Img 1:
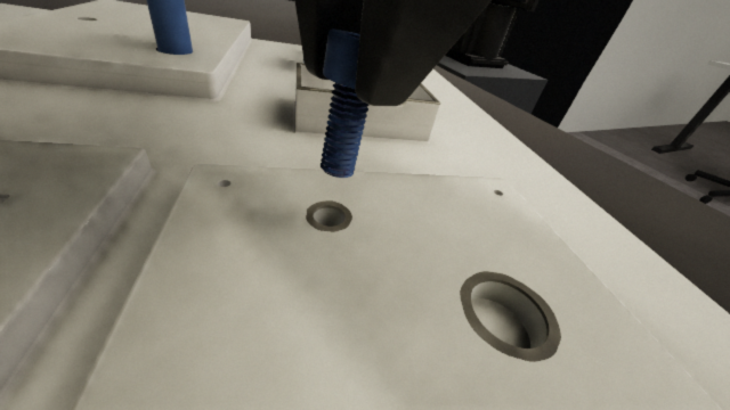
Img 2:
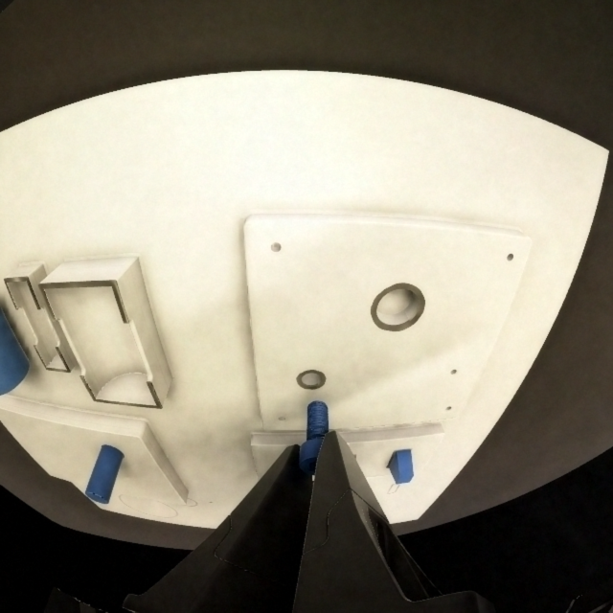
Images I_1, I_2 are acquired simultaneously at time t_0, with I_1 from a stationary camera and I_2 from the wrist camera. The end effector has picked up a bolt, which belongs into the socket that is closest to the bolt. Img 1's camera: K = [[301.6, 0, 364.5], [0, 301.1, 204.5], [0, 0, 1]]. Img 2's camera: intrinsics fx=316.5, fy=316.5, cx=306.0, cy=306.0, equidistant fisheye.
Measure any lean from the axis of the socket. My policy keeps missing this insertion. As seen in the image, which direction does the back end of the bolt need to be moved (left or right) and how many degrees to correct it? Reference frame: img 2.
Right, 3 degrees

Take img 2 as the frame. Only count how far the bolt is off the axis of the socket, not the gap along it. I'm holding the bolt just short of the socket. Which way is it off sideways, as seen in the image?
Right.

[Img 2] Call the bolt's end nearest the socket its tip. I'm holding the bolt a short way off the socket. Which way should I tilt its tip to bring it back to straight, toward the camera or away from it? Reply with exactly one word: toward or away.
toward

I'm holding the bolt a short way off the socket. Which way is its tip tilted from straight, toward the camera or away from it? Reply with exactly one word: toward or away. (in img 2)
away

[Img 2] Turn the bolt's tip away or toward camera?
toward
